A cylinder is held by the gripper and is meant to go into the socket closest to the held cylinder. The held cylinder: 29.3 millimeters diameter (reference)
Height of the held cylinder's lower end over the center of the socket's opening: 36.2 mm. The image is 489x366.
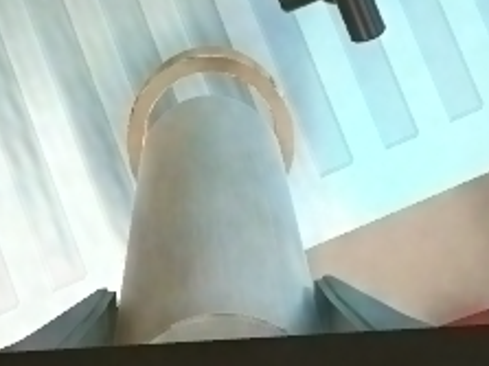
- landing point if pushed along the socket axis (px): [210, 126]
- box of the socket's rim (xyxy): [144, 72, 278, 212]
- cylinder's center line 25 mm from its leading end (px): [213, 217]
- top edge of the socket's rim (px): [210, 71]
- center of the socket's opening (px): [210, 141]
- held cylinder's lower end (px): [211, 166]
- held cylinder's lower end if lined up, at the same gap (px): [211, 184]
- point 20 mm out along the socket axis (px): [211, 163]
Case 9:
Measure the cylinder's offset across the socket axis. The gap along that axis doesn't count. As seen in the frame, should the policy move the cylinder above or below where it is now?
Below
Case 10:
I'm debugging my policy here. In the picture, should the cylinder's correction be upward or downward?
Downward
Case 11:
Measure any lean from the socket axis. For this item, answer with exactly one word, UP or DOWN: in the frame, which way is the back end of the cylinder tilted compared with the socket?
DOWN
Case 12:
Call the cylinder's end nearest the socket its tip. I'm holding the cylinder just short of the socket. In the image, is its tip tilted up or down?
Up
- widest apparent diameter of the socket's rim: 141 px
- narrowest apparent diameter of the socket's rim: 134 px
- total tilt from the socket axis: 6°
